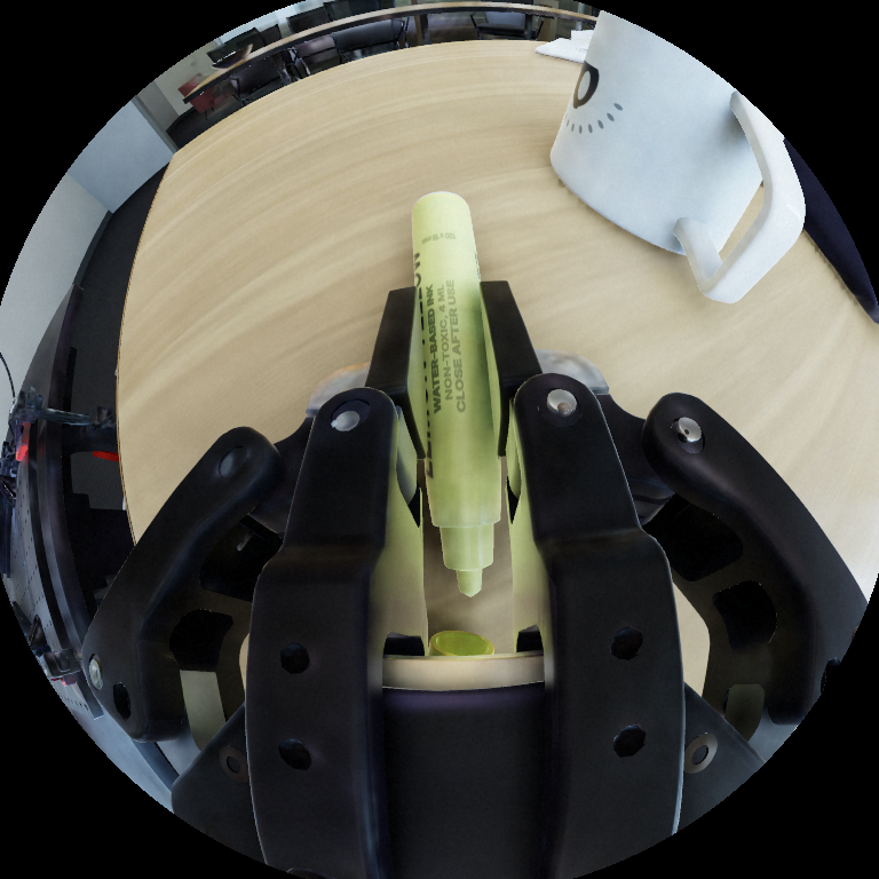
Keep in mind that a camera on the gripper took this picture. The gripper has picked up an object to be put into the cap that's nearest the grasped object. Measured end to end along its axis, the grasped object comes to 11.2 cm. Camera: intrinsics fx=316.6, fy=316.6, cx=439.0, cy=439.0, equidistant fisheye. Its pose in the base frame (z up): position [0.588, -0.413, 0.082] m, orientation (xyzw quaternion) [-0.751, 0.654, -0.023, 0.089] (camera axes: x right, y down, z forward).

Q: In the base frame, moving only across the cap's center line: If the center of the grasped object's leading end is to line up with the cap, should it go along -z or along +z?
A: +z
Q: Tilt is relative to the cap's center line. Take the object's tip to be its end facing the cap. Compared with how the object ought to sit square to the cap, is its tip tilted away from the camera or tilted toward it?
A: Away from the camera
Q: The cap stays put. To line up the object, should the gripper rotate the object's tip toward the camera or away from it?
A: Rotate the tip 4° toward the camera.
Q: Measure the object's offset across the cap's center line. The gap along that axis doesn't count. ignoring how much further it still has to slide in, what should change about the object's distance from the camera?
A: make it closer
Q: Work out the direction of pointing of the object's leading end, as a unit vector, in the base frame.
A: [-0.98, -0.20, -0.06]
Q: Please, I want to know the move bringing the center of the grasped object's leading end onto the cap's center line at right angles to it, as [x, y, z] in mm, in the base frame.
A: [0.0, 0.0, 3.2]
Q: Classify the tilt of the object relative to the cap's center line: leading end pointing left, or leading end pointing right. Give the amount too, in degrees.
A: right, 12°
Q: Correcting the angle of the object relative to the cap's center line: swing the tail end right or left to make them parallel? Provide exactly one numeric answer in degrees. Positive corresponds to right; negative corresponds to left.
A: +12
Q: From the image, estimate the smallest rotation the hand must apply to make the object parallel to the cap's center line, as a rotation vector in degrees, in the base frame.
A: [0, 4, -12]
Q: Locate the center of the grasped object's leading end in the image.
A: (470, 597)
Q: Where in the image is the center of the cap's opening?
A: (462, 643)
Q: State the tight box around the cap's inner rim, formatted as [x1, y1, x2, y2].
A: [436, 632, 488, 656]
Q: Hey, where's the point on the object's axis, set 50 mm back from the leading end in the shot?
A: (457, 392)
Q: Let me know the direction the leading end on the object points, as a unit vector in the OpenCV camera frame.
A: [0.07, 0.99, -0.11]
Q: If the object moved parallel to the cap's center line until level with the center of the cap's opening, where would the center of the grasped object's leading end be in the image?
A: (462, 638)
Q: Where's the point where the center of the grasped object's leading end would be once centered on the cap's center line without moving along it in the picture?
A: (470, 601)
